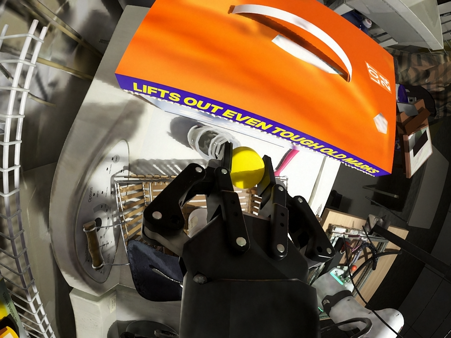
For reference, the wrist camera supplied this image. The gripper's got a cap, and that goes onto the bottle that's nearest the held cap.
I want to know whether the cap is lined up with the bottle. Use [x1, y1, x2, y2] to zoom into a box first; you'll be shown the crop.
[190, 100, 290, 200]
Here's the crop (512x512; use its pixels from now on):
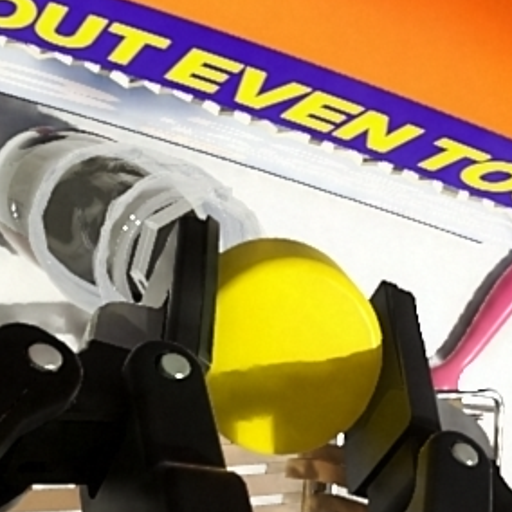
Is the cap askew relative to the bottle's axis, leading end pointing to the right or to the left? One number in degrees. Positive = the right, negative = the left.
+3
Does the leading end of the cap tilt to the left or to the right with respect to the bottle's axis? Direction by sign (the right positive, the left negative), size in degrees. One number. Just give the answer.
+3
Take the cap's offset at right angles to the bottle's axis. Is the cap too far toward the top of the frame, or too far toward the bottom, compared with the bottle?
Too far toward the bottom
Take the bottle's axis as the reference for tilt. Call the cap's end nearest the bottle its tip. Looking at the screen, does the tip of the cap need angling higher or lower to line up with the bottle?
Lower
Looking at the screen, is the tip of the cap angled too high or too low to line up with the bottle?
Too high
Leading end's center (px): [270, 333]
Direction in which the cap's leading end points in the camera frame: [-0.11, -0.30, 0.95]
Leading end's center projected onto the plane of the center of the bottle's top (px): [233, 308]
